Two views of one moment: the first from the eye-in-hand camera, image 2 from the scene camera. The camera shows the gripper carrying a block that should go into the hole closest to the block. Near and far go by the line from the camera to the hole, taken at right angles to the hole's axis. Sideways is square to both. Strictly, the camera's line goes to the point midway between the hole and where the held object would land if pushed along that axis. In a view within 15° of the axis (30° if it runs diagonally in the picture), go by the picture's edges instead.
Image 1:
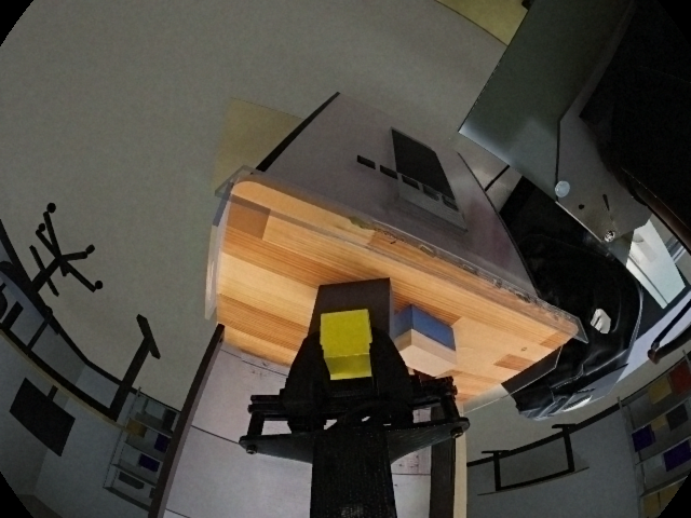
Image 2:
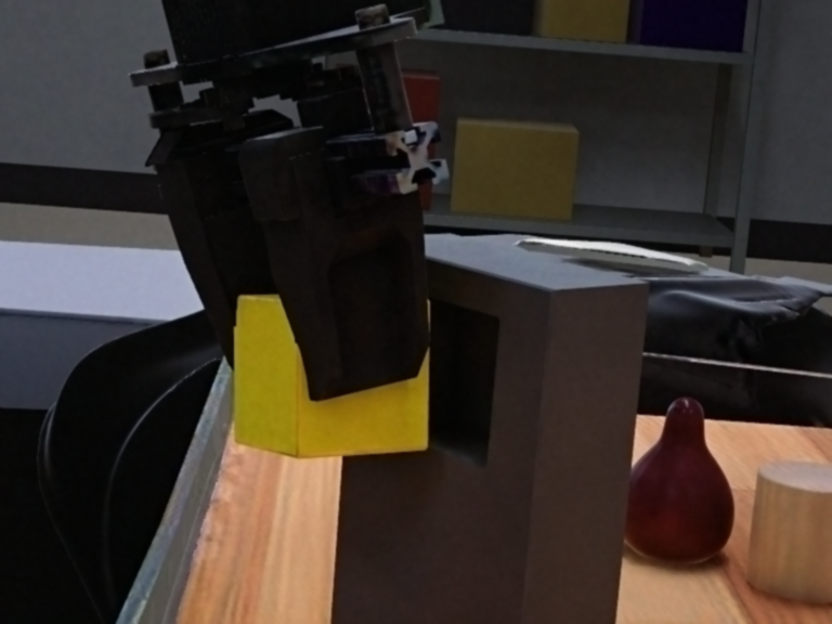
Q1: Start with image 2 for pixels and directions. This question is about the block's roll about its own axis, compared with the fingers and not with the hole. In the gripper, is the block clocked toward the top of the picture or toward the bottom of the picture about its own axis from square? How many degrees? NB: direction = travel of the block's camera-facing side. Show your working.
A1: Across its leading end, its midline runs from (392, 442) to (394, 295)
Square in the fingers, that would run from (393, 442) to (393, 295)
So it's rolled about 1° toward the bottom of the picture
So: down, 1°
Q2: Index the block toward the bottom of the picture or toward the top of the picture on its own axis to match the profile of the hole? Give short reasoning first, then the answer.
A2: Across its leading end, its midline runs from (392, 442) to (394, 295)
Matched to the hole, that would run from (387, 440) to (400, 296)
So it's rolled about 8° toward the top of the picture
So: down
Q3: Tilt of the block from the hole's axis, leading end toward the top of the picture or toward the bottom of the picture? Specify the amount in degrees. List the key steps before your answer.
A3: Leading end at (393, 369)
20 mm back along its center line: (305, 372)
If it were straight, that would be at (313, 377)
The difference has a component of 5.7 px toward the top of the picture
At about 5.14 px/mm, that's 5.7 / 5.14 = 1.1 mm
Its tail end leans asin(1.1 / 20) = 3° that way, so its leading end points toward the bottom of the picture
So: down, 3°
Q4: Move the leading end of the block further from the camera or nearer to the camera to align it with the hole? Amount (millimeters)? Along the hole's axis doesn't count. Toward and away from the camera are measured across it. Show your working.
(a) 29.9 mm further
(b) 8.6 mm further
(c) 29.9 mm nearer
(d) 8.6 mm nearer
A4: Image 2: leading end at (393, 369), hole at (445, 378)
Image 1: leading end at (351, 357), hole at (339, 361)
Let g be the gap along the axis, d the offset away from image 2's camera, and s the offset downward in image 2
s ≈ -2.9 mm
In image 2 it looks 10.1 mm out along the axis: 0.76 g + 0.65 d = 10.1
In image 1 it looks 7.4 mm across the axis (right is positive): 0.96 d + 0.29 s = 7.4
Solving: g = 5.9 mm, d = 8.6 mm
So: d
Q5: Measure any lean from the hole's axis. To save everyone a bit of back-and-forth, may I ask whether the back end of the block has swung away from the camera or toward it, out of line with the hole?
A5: Away
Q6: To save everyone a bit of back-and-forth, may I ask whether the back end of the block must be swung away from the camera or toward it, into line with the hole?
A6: Toward
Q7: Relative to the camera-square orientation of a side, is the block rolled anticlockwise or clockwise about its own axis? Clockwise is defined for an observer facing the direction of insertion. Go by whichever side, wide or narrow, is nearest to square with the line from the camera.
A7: clockwise
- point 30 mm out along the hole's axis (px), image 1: (325, 336)
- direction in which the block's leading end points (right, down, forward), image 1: [0.12, 0.74, 0.66]
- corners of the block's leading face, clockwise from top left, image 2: (359, 292), (431, 298), (429, 450), (358, 435)
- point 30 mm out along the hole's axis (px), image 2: (324, 391)
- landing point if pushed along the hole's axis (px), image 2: (416, 366)
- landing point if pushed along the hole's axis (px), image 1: (353, 361)
